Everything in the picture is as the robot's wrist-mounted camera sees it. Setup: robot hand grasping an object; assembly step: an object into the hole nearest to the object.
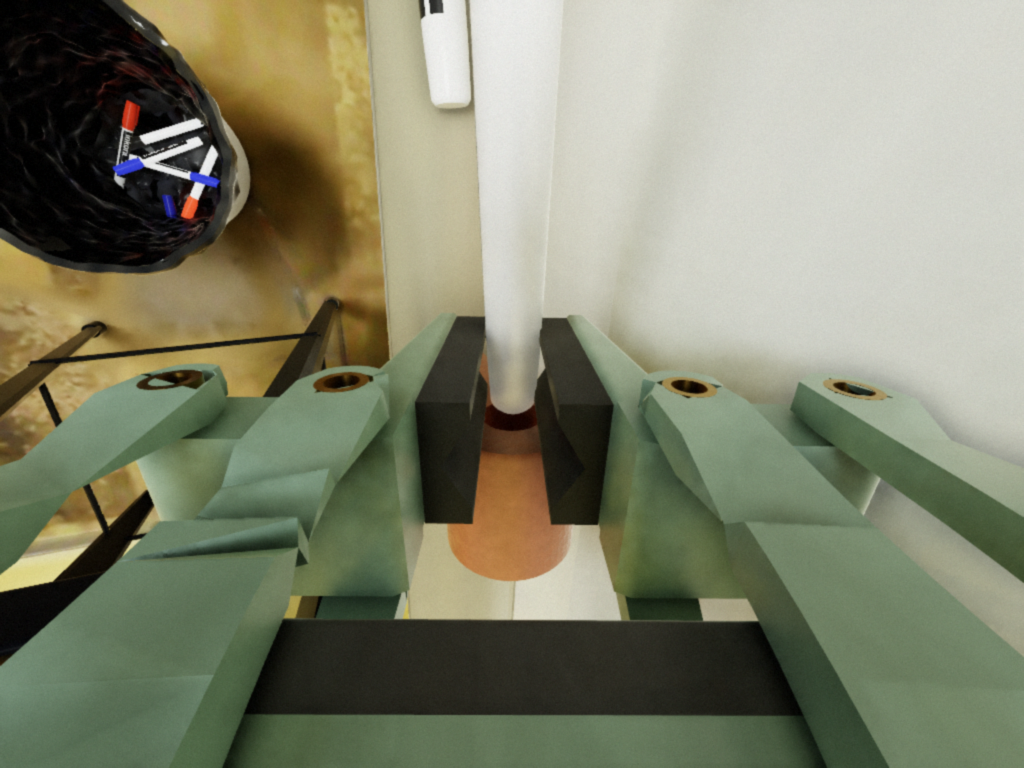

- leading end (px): (513, 400)
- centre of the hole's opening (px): (512, 414)
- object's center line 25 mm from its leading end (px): (513, 325)
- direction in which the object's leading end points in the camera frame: [0.00, 0.71, 0.70]
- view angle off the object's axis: 43 deg
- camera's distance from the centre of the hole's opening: 11.2 cm
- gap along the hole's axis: 4.5 mm
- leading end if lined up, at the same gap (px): (512, 400)
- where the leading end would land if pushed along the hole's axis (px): (512, 415)
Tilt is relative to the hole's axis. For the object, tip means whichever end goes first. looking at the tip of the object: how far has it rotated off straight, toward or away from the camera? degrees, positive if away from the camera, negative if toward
+20°
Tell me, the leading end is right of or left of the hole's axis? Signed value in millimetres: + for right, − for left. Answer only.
0.2
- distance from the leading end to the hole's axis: 0.2 mm
